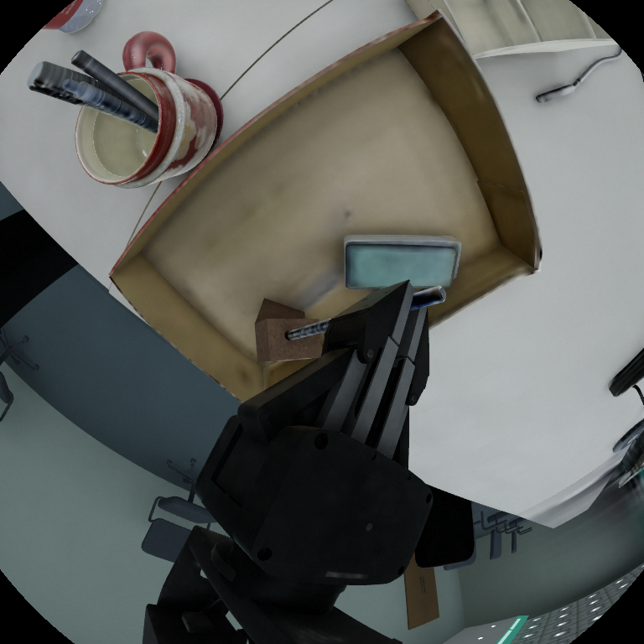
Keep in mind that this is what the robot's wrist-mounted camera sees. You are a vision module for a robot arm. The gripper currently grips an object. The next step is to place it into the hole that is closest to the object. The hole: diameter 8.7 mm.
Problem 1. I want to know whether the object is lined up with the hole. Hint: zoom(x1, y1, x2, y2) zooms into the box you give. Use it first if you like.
zoom(260, 280, 360, 380)
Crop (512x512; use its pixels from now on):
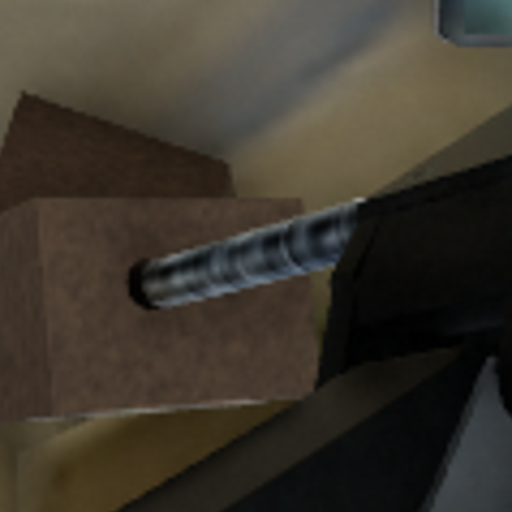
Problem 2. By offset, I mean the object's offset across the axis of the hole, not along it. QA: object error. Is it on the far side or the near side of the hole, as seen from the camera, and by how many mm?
Near side, 2 mm
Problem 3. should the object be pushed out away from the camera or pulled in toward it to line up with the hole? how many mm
pushed out away from the camera, 2 mm
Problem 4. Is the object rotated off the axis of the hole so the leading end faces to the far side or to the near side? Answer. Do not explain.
Near side
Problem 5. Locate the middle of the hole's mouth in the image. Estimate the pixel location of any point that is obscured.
(150, 284)
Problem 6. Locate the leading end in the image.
(159, 284)
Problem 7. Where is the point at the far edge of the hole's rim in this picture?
(172, 277)
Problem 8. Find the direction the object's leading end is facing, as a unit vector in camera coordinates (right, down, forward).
[-0.62, 0.19, 0.76]
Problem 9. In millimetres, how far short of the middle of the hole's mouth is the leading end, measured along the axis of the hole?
6 mm
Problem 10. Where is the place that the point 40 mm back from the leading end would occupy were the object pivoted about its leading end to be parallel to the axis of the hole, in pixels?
(298, 245)
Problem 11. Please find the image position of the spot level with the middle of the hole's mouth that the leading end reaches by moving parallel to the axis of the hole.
(142, 288)
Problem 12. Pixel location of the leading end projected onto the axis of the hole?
(167, 279)
